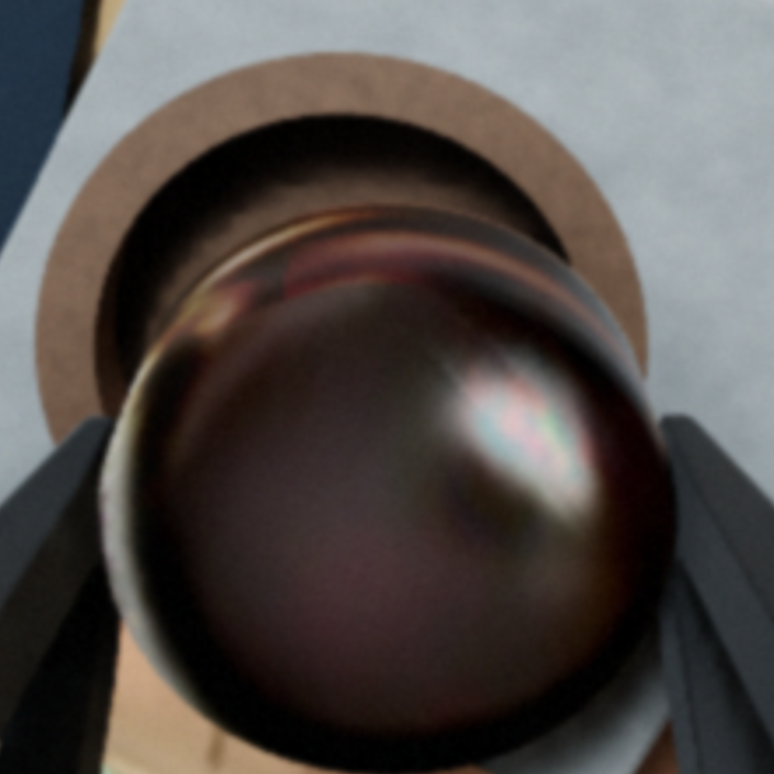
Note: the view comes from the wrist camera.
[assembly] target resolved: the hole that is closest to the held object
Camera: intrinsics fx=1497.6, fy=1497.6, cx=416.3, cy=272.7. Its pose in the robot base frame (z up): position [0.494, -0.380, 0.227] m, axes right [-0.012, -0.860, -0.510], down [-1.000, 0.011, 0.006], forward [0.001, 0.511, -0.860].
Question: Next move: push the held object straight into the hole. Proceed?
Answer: No. Swing the held object's rear end 7° closer to the camera, pivoting on its leading end. Shift the held object 0.0057 m left and 0.0053 m closer to the camera. Then push it straight in.
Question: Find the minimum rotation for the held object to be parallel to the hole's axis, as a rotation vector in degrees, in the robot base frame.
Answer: [0, 6, 4]
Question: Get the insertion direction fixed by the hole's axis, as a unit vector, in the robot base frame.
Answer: [0.25, 0.50, -0.83]
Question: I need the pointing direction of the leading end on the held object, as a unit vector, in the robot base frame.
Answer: [0.36, 0.48, -0.80]
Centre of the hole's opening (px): (342, 359)
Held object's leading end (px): (390, 444)
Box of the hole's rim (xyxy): [95, 114, 589, 586]
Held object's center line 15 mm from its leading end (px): (388, 518)
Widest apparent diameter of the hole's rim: 495 px
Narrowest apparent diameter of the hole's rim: 469 px
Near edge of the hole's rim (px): (356, 113)
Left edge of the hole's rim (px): (93, 345)
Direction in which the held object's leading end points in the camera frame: [-0.01, -0.36, 0.93]
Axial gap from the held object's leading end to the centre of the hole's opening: 0.0113 m
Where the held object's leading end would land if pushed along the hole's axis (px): (390, 407)
